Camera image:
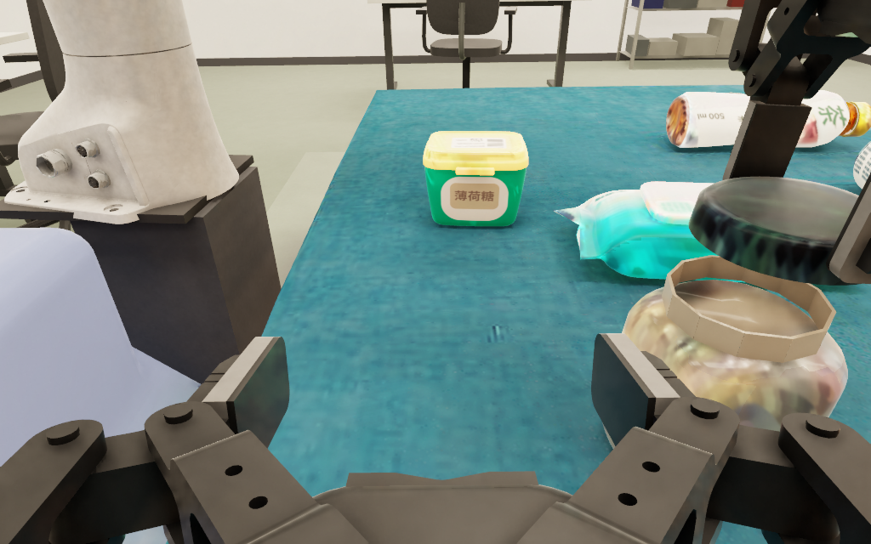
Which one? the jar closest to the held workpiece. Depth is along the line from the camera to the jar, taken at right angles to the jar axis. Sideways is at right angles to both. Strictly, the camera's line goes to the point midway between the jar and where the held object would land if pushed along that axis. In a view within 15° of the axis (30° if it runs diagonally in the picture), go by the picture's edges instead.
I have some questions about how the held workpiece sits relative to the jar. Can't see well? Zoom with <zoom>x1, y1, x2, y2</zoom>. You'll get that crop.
<zoom>571, 100, 871, 400</zoom>
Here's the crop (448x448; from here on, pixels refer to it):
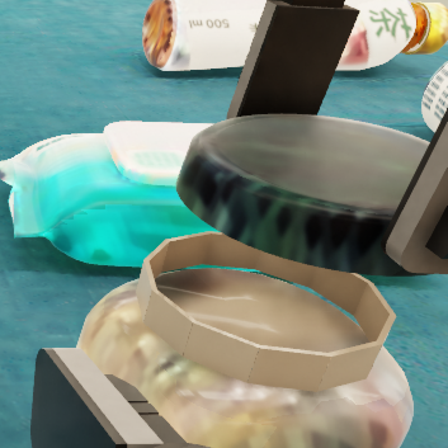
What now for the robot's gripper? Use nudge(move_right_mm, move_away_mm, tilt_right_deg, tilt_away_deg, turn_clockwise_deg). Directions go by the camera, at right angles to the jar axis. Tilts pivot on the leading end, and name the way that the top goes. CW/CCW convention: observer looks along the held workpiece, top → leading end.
nudge(-5.2, -4.3, -2, -1, 0)
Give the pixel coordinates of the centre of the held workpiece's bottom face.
x=315, y=208
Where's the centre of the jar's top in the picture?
x=263, y=286
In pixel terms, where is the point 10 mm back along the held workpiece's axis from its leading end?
x=329, y=173
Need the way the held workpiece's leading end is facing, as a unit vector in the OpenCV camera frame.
[-0.02, 0.85, 0.52]
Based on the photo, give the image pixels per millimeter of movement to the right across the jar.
4.2
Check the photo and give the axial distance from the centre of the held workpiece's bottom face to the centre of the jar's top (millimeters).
23.9
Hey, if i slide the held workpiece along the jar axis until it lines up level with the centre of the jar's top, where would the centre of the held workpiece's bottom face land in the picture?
x=286, y=285
